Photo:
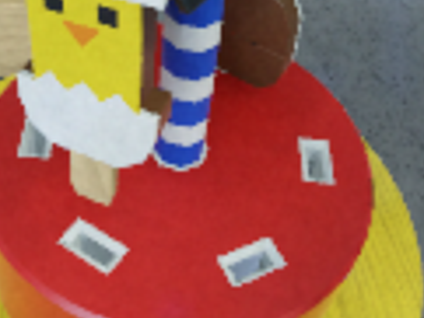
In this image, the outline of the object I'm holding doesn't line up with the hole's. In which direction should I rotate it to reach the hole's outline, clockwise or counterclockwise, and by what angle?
Clockwise, 9°.

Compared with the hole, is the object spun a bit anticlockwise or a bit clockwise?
anticlockwise

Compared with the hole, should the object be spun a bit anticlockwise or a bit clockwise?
clockwise
